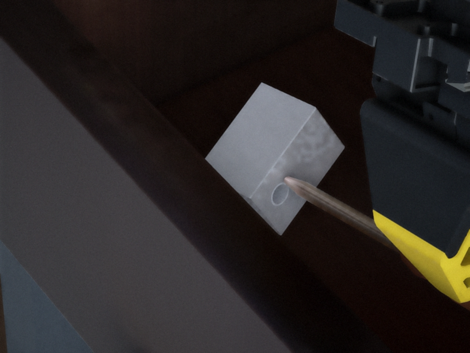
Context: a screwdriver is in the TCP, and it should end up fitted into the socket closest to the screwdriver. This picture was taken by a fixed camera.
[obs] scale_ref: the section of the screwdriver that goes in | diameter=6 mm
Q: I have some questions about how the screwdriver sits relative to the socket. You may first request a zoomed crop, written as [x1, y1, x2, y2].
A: [260, 140, 360, 240]
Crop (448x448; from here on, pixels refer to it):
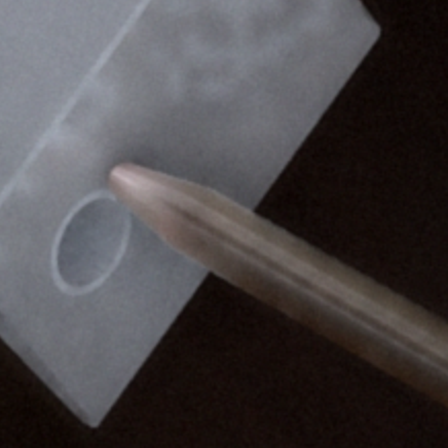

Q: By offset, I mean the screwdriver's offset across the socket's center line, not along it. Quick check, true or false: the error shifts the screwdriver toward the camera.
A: True

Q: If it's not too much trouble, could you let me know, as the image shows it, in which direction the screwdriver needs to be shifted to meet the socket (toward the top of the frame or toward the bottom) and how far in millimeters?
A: Toward the bottom of the frame, 6 mm

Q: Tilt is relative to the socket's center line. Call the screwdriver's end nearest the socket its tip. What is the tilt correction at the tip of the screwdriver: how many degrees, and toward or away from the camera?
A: 8° toward the camera

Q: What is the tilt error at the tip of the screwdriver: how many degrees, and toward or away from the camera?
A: 8° away from the camera
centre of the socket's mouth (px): [90, 242]
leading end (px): [121, 179]
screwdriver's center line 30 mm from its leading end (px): [345, 306]
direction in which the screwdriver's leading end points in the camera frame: [-0.59, -0.34, 0.73]
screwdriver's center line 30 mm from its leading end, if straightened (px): [382, 309]
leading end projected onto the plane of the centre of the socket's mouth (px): [107, 171]
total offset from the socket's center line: 6 mm
